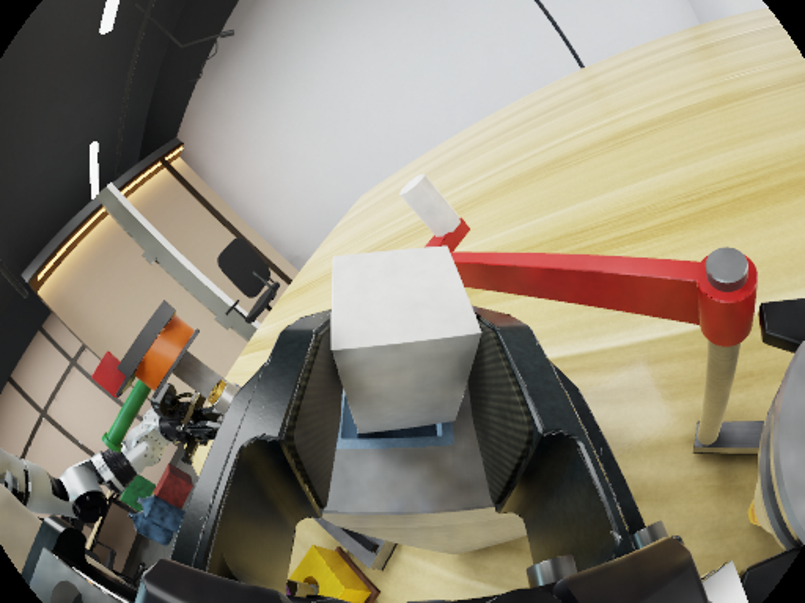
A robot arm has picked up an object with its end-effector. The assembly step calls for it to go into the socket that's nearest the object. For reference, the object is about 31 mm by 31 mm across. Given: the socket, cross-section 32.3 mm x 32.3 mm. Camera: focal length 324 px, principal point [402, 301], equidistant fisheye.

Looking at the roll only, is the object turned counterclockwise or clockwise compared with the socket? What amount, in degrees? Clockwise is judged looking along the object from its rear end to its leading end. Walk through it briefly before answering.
Across its leading end, its midline runs from [355, 391] to [445, 380]
Matched to the socket, that would run from [355, 387] to [446, 385]
So it's rolled about 7° counterclockwise
Answer: 7 degrees counterclockwise

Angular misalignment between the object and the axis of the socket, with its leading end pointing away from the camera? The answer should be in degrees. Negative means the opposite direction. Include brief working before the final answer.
Leading end at [400, 386]
30 mm back along its center line: [399, 330]
If it were straight, that would be at [393, 327]
The difference has a component of 3.6 px closer to the camera
At about 2.8 px/mm, that's 3.6 / 2.8 = 1.3 mm
Its rear end leans asin(1.3 / 30) = 2° that way, so its leading end points farther from the camera
Answer: 2

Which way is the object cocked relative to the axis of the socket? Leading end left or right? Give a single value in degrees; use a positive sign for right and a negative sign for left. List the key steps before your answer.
Leading end at [400, 386]
30 mm back along its center line: [399, 330]
If it were straight, that would be at [393, 327]
The difference has a component of 5.6 px right
At about 3.76 px/mm, that's 5.6 / 3.76 = 1.5 mm
Its rear end leans asin(1.5 / 30) = 3° that way, so its leading end points left
Answer: -3

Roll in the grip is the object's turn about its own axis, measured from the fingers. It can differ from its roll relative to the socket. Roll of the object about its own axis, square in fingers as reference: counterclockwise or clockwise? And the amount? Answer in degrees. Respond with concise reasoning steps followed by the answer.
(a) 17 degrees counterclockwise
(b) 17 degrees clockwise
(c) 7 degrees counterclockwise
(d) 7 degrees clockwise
Across its leading end, its midline runs from [355, 391] to [445, 380]
Square in the fingers, that would run from [355, 387] to [446, 385]
So it's rolled about 7° counterclockwise
Answer: c

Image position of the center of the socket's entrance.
[390, 395]

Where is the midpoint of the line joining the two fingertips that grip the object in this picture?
[403, 313]

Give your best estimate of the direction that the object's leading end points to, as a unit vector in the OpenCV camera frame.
[0.01, 0.70, 0.71]

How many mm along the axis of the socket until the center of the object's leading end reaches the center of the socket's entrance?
2.5 mm

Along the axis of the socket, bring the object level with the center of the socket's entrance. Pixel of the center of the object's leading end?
[401, 390]
